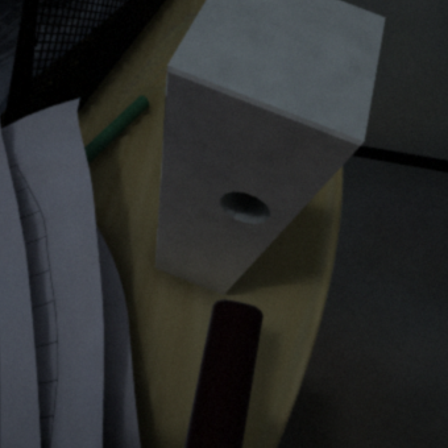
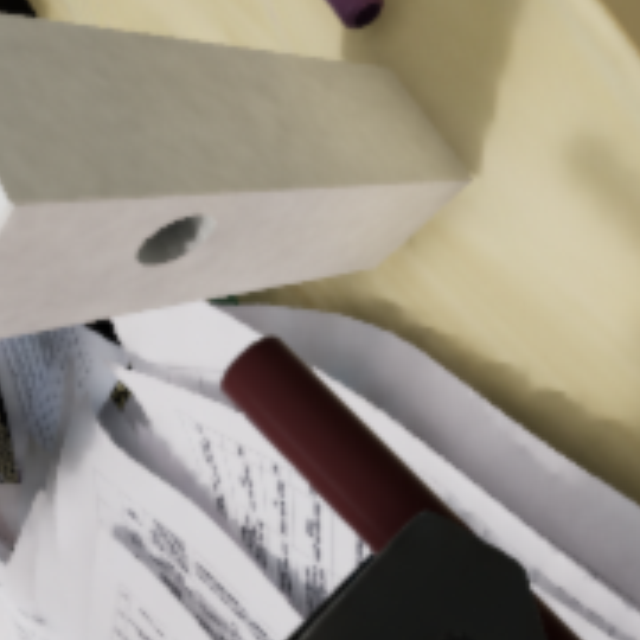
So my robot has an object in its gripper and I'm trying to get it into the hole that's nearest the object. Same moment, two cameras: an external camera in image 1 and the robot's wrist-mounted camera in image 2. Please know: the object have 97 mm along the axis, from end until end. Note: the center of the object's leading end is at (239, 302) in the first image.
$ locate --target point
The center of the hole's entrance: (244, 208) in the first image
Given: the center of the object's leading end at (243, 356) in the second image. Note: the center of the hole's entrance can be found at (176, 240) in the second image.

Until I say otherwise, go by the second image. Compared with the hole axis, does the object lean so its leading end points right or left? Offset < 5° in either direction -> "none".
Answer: Left
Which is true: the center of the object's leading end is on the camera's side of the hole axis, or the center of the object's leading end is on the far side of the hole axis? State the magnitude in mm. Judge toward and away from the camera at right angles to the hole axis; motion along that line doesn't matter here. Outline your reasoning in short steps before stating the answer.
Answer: The second image: leading end at (243, 356), hole at (176, 240)
The first image: leading end at (239, 302), hole at (244, 208)
Let g be the gap along the axis, d the offset away from the second image's camera, and s the offset to the right in the second image
s ≈ -0.1 mm
In the second image it looks 19.1 mm out along the axis: 0.91 g + 0.41 d = 19.1
In the first image it looks 5.2 mm across the axis (right is positive): -0.75 d + 0.66 s = 5.2
Solving: g = 24.2 mm, d = -7.0 mm
Answer: 7.0 mm to the camera's side
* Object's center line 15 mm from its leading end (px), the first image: (225, 380)
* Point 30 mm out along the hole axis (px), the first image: (205, 325)
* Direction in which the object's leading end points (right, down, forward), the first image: [0.20, -0.94, 0.28]
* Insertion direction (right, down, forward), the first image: [0.33, -0.83, 0.45]
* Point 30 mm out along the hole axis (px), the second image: (268, 399)
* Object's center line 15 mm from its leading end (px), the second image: (317, 433)
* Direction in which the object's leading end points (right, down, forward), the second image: [-0.68, -0.68, 0.27]
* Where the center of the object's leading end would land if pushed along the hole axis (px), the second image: (166, 224)
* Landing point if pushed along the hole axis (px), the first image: (268, 206)
